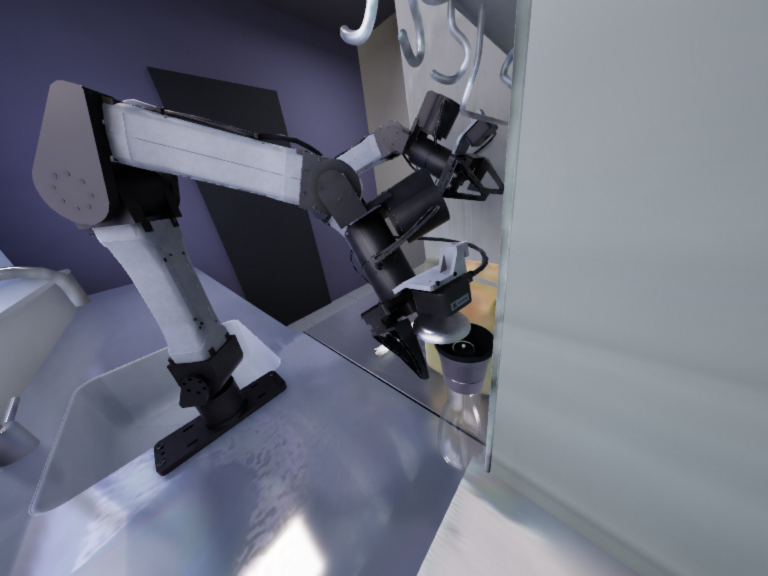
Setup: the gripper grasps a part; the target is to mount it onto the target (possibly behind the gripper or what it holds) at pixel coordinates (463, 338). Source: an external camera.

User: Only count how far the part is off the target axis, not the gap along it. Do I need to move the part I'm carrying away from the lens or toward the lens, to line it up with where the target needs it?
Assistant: I need to move it toward the lens.

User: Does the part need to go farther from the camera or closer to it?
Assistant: Closer to the camera, by 15.6 mm.

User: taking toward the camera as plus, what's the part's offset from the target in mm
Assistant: -15.6 mm

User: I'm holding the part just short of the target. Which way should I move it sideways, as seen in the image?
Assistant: Right.

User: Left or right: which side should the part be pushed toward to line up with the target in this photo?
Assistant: right

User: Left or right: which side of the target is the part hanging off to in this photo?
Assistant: left
